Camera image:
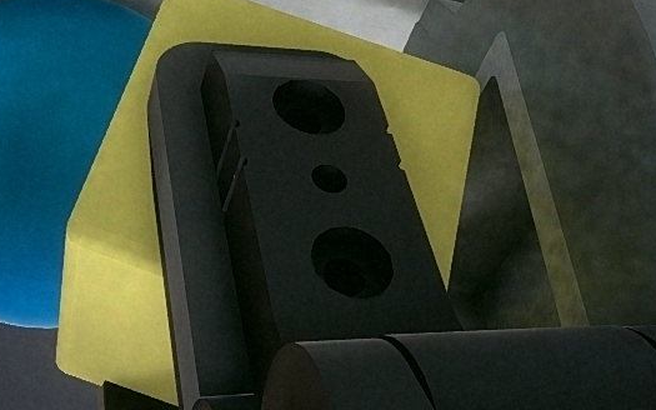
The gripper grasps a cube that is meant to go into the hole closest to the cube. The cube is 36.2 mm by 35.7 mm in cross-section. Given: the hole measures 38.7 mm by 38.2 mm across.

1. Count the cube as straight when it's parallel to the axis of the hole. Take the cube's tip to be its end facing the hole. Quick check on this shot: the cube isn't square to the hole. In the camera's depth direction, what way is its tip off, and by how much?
Toward the camera, 7°
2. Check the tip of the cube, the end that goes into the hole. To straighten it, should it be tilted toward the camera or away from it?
Away from it
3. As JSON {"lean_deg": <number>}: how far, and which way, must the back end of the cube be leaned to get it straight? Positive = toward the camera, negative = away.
{"lean_deg": 7}
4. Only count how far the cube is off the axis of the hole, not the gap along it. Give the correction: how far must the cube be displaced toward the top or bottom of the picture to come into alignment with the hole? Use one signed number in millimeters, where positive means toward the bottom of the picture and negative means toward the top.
+2 mm
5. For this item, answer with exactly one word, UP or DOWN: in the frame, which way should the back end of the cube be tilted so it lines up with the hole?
DOWN
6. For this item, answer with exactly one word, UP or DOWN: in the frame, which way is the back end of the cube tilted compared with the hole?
UP
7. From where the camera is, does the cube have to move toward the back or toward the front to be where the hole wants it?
front
